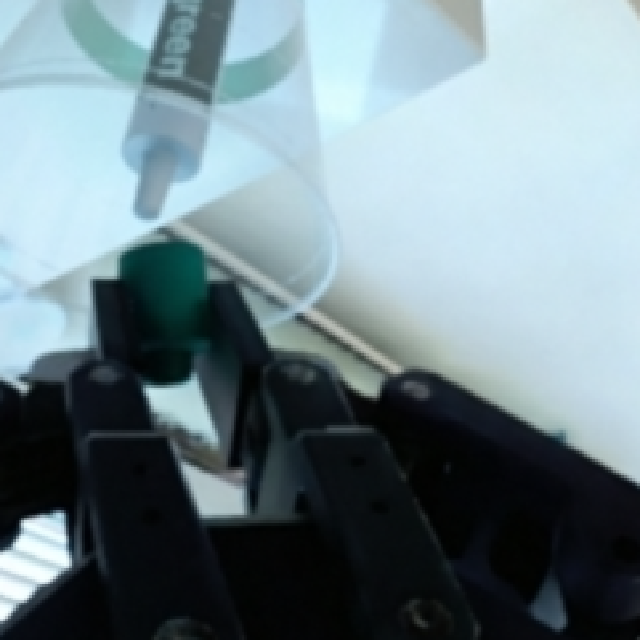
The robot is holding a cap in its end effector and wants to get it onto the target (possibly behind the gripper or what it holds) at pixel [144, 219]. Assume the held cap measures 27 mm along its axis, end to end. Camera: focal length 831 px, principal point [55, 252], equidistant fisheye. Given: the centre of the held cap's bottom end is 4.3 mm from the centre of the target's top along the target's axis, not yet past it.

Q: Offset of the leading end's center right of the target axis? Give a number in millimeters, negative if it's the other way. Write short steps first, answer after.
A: Leading end at [161, 253], target at [144, 219]
Gap along the axis ≈ 4.3 mm
Pushed straight on, it lands at [165, 236]
Its miss has a component of 25.0 px right
Scale that way ≈ 4.81 px/mm
Offset = 25.0 / 4.81 = 5.2 mm
Final answer: 5.2
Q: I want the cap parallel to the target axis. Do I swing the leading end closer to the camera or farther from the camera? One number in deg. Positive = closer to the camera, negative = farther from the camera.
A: -9
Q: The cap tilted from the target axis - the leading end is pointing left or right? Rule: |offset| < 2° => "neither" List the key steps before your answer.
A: Leading end at [161, 253]
20 mm back along its center line: [164, 347]
If it were straight, that would be at [138, 339]
The difference has a component of 28.3 px right
At about 5.03 px/mm, that's 28.3 / 5.03 = 5.6 mm
Its tail end leans asin(5.6 / 20) = 16° that way, so its leading end points left
Final answer: Left
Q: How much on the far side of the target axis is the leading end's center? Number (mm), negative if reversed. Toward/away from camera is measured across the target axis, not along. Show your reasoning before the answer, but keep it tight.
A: Leading end at [161, 253], target at [144, 219]
Gap along the axis ≈ 4.3 mm
Pushed straight on, it lands at [165, 236]
Its miss has a component of 11.4 px farther from the camera
Scale that way ≈ 2.52 px/mm
Offset = 11.4 / 2.52 = 4.5 mm
Final answer: 4.5
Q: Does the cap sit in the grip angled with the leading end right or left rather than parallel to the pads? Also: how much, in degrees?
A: 0°
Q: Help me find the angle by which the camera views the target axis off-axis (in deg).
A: 58
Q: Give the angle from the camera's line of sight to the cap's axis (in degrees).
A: 70
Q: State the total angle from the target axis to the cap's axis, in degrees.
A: 19
